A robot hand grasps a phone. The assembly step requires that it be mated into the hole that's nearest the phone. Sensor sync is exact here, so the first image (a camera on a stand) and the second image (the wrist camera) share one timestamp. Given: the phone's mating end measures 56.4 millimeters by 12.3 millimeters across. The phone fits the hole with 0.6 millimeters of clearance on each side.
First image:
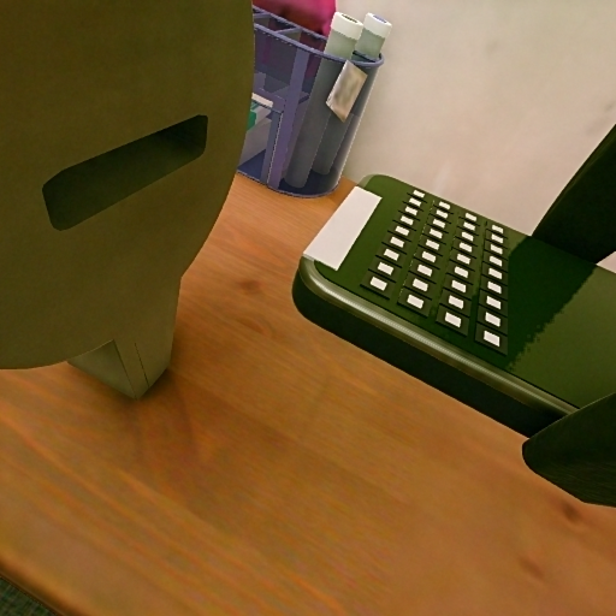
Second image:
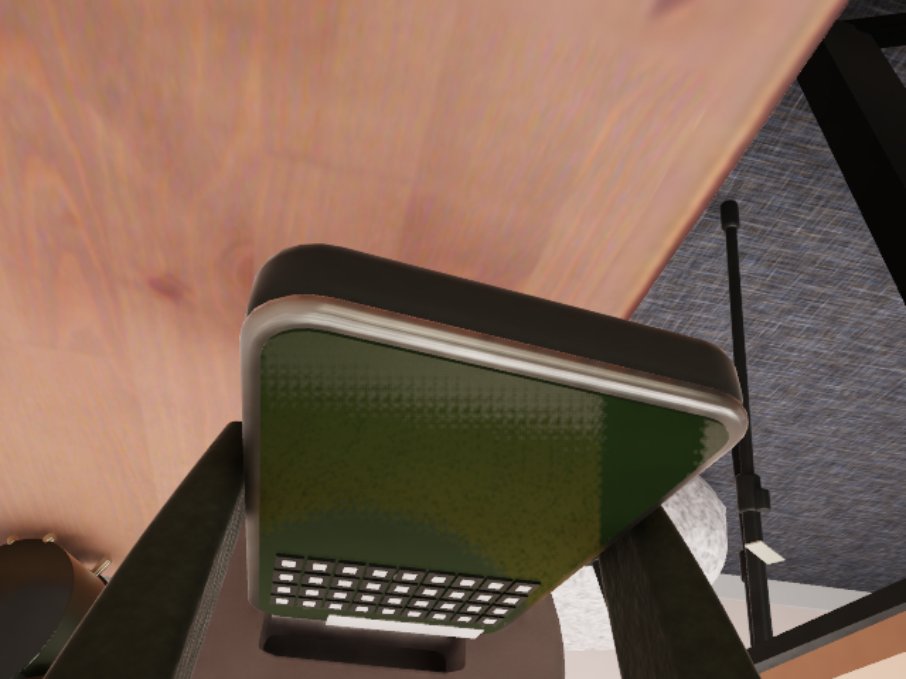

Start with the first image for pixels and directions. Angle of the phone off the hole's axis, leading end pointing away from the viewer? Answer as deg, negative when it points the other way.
+1.3
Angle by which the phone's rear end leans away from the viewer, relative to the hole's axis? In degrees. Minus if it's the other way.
-1.3
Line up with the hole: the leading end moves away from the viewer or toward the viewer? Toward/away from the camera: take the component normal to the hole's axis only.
Away
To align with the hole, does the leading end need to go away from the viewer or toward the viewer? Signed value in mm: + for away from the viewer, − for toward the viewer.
+2
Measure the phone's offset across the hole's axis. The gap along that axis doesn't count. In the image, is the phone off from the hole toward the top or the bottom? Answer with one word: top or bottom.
top
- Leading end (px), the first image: (329, 223)
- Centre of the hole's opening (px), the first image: (144, 163)
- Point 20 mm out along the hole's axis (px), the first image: (212, 196)
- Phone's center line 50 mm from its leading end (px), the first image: (530, 317)
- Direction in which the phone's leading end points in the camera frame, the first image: [-0.89, -0.44, 0.09]
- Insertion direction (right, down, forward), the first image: [-0.89, -0.44, 0.07]
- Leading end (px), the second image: (381, 604)
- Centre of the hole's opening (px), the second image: (365, 639)
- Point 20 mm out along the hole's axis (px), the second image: (374, 617)
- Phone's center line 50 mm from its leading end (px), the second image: (423, 514)
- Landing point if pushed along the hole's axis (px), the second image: (358, 662)
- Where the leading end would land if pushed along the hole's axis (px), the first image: (147, 137)
